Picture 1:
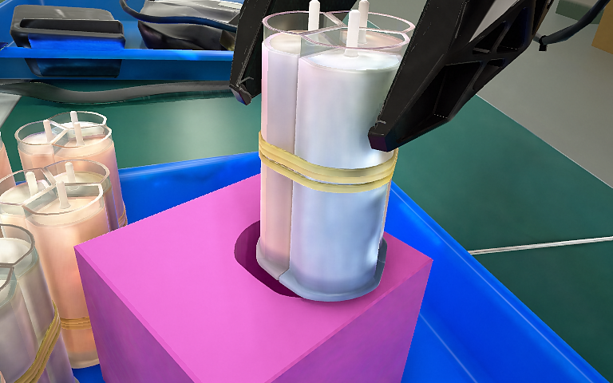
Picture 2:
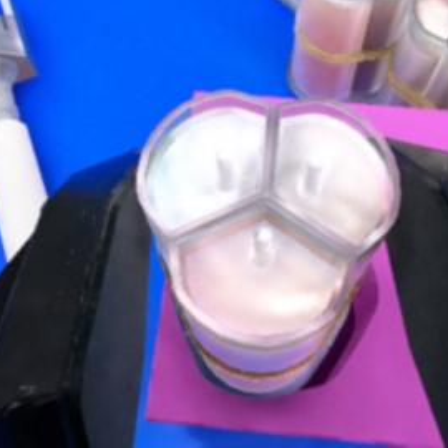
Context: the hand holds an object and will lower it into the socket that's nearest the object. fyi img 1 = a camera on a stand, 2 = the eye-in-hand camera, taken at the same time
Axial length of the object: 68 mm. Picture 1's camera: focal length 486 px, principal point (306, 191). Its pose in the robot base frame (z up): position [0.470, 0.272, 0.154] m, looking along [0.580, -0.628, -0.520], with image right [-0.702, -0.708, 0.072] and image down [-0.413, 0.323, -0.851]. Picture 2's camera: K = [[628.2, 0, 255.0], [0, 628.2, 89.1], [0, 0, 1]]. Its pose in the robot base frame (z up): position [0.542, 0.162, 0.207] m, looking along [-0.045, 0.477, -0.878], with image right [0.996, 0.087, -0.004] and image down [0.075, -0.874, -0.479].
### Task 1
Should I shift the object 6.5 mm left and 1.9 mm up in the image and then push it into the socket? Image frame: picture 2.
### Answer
Not yet. That move goes the wrong way. Shift the object 6.5 mm right and 1.9 mm up in the image. Then push it straight in.
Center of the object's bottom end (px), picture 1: (323, 253)
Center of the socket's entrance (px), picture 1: (301, 250)
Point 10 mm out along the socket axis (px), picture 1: (304, 222)
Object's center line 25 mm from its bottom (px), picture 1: (329, 178)
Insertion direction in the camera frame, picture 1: [-0.07, 0.85, 0.52]
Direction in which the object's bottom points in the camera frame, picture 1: [-0.05, 0.85, 0.53]
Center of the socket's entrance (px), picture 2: (289, 291)
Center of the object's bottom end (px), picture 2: (259, 299)
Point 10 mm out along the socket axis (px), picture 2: (291, 281)
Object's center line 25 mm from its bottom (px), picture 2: (261, 270)
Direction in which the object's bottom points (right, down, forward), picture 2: [-0.01, 0.50, 0.87]
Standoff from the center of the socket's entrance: 1.5 mm
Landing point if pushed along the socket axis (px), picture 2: (259, 300)
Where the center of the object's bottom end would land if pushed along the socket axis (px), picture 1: (323, 257)
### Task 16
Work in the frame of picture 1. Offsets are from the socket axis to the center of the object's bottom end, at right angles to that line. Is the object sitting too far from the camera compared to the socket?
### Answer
No
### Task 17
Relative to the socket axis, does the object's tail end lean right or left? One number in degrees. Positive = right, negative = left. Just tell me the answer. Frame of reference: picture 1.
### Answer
-1.3
